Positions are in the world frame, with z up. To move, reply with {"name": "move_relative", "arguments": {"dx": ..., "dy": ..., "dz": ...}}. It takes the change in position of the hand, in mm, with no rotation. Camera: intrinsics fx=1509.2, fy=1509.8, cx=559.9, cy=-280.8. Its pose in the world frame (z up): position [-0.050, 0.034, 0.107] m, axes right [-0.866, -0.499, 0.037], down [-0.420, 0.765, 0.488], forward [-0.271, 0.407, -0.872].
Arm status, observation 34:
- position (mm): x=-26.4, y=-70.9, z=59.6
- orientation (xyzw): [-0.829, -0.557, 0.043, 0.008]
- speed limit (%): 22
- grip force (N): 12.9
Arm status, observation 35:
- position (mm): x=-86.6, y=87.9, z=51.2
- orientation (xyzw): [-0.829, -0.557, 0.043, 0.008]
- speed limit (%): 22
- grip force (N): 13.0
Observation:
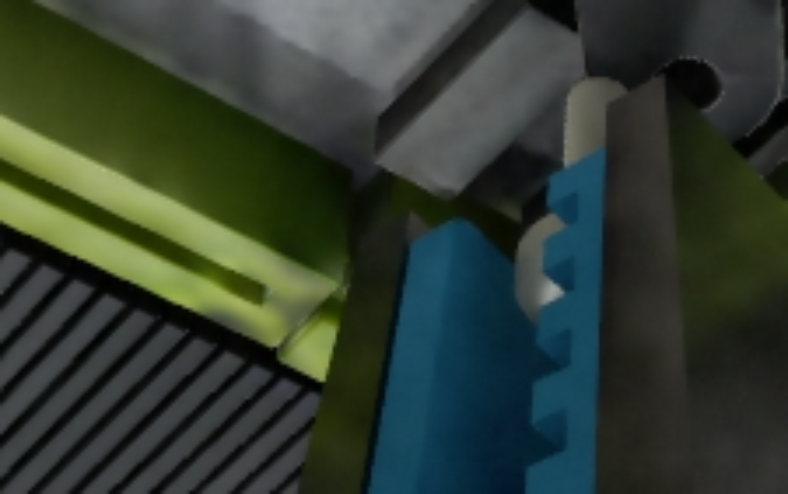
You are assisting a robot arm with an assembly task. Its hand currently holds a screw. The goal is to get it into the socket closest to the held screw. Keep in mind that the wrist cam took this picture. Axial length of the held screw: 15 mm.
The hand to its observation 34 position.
{"name": "move_relative", "arguments": {"dx": 60.2, "dy": -158.8, "dz": 8.4}}
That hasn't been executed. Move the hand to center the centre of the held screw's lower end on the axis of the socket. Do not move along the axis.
{"name": "move_relative", "arguments": {"dx": -4.5, "dy": -2.8, "dz": 0.0}}
